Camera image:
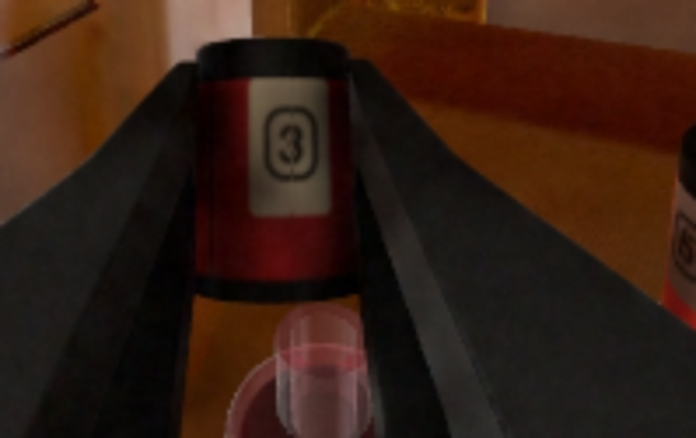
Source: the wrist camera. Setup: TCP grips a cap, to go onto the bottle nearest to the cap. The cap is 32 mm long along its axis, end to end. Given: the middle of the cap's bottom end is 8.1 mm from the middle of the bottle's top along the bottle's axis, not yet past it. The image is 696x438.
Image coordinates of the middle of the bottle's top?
(323, 337)

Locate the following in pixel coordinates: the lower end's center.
(276, 289)

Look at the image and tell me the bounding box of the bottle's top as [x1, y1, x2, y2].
[274, 302, 372, 377]

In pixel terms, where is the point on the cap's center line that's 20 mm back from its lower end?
(274, 132)

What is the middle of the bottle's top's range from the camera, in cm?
12.4 cm

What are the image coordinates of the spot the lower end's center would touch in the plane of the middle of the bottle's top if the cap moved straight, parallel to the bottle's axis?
(277, 340)

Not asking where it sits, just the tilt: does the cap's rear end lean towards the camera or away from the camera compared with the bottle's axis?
away

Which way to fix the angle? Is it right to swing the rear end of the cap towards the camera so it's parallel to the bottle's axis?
yes

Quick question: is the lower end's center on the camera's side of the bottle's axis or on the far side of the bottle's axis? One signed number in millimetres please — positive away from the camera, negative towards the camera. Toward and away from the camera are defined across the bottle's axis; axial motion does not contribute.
0

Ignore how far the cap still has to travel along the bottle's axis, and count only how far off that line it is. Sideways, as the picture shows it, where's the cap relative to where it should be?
Too far left

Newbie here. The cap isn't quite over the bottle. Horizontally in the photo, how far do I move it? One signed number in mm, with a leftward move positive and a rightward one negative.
-6 mm
